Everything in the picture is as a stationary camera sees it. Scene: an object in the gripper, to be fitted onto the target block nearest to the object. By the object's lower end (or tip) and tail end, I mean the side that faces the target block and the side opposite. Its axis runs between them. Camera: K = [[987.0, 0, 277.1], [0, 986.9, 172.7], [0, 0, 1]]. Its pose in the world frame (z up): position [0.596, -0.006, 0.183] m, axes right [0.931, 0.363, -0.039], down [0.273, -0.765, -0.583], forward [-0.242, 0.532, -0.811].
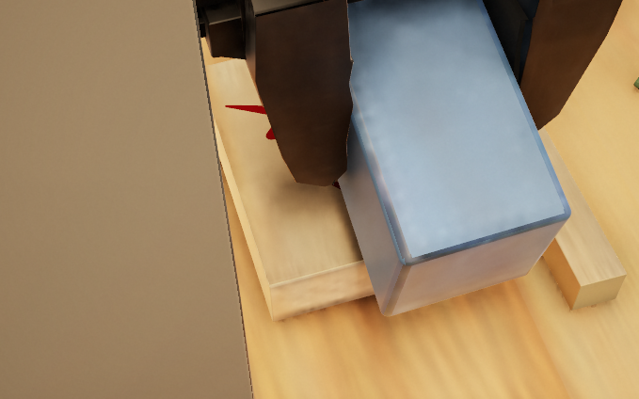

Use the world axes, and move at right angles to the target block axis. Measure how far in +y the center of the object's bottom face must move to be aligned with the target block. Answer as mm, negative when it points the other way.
1

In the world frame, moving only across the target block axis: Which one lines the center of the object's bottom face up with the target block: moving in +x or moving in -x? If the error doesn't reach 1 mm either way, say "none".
-x

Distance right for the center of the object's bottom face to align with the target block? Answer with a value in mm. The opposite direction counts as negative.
-22

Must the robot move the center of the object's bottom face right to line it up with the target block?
no

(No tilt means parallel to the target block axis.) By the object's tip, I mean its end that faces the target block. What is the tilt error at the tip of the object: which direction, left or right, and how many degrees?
Left, 5°

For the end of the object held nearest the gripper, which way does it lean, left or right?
right

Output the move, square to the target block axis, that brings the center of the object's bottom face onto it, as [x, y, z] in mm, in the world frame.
[-23.9, 1.3, 0.0]

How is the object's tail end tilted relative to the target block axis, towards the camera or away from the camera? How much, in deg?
towards, 13°

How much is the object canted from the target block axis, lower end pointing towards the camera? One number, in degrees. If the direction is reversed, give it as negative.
-13

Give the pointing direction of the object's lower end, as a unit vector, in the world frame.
[-0.16, 0.19, -0.97]

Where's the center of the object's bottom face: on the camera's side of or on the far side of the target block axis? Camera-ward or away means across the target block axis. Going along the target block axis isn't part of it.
camera's side
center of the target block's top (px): [294, 151]
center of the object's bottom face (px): [405, 155]
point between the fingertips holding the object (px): [399, 115]
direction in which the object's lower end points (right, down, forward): [-0.04, 0.37, 0.93]
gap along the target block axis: 11 mm
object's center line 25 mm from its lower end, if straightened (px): [414, 70]
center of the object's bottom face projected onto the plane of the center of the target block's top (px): [401, 187]
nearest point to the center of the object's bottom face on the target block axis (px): [293, 118]
